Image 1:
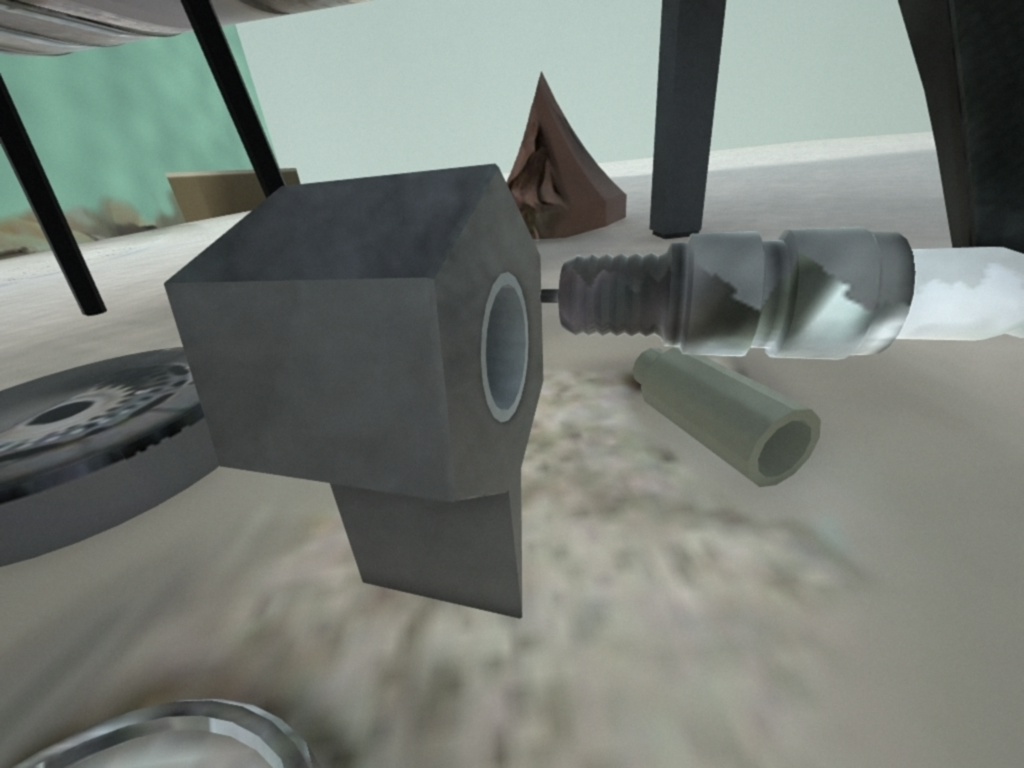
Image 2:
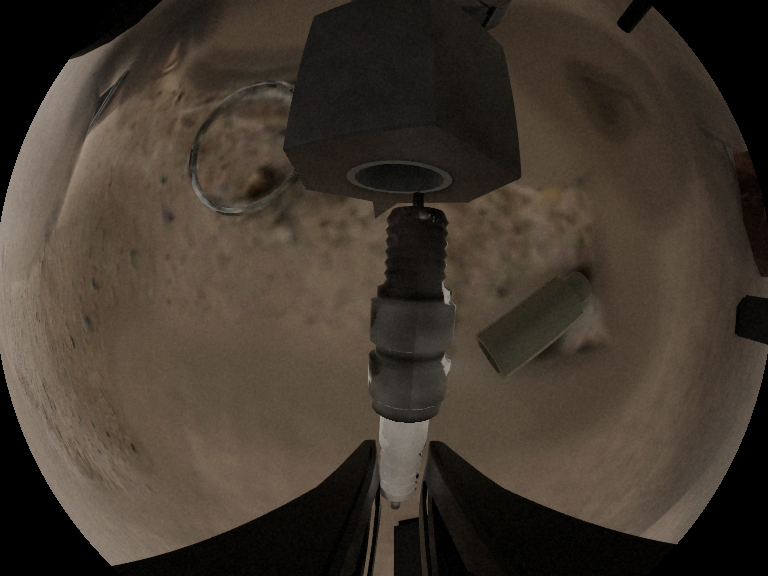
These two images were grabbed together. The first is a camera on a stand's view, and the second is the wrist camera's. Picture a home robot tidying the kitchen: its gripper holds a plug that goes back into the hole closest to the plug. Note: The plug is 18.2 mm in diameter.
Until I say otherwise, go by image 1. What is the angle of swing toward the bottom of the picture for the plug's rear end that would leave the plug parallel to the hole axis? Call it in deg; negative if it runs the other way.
0
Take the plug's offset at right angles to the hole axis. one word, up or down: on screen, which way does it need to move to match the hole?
down
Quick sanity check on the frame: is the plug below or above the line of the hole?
Above
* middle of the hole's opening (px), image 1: (508,348)
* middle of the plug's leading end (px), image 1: (538,296)
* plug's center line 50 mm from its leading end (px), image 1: (891,295)
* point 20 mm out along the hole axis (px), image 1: (625,352)
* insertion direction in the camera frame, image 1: [-0.95, -0.06, 0.30]
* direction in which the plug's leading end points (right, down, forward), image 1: [-0.95, -0.06, 0.30]
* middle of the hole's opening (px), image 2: (399,179)
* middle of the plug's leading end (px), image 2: (418,191)
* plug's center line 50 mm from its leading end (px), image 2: (405,408)
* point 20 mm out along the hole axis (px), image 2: (395,259)
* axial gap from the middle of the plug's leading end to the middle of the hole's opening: 5.1 mm
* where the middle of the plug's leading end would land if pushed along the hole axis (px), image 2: (419,169)
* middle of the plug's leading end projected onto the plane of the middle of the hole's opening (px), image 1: (510,296)
